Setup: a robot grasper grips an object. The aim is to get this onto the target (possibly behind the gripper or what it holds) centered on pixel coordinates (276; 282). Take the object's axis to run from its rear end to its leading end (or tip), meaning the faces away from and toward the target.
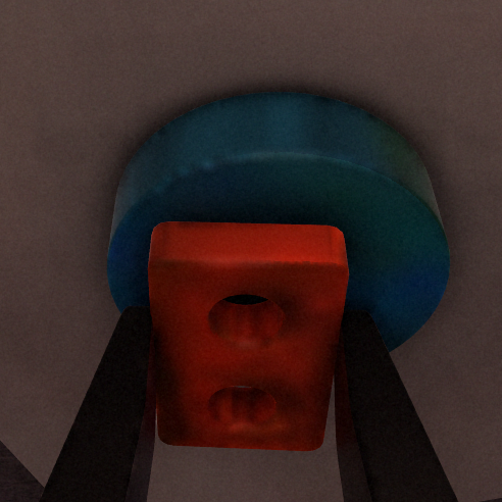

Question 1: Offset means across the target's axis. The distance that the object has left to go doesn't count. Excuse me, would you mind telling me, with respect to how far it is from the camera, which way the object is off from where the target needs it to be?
Too far from the camera
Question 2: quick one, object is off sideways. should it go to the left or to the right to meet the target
to the right
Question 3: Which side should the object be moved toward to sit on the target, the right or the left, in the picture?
right
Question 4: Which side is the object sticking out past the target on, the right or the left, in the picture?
left
